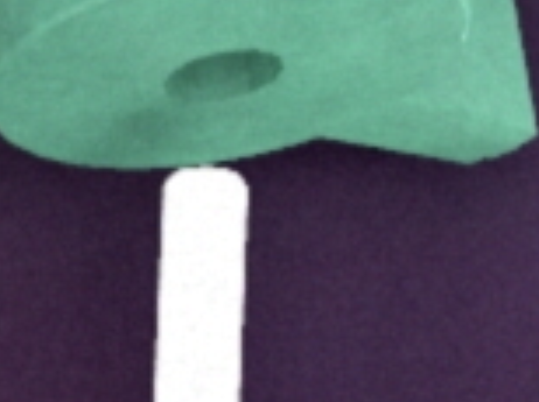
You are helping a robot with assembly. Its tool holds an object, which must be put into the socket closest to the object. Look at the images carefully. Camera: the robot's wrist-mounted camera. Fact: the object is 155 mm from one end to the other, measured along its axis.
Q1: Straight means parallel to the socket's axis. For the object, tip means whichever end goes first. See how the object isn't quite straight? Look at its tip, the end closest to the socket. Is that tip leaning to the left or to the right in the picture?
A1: Right

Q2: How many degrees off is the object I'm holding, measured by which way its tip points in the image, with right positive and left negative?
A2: 11°

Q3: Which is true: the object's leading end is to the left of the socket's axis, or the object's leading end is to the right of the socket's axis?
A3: Left

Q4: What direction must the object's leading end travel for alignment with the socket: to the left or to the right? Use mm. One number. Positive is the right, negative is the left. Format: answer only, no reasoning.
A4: 3.2

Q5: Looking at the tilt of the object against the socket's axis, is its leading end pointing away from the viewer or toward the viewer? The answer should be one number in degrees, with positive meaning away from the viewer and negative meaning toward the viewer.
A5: -3

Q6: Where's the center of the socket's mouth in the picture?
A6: x=223, y=76

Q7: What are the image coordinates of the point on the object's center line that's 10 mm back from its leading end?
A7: x=202, y=271

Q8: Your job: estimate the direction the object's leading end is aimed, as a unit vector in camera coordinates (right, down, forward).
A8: [0.05, -1.00, 0.07]

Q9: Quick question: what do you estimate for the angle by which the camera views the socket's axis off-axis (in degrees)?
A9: 67

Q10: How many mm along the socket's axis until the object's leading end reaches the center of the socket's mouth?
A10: 10.0 mm

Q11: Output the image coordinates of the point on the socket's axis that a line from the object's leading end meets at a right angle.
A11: x=236, y=167

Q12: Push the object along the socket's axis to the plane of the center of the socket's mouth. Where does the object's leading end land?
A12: x=192, y=86

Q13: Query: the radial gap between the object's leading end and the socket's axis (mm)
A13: 3.3
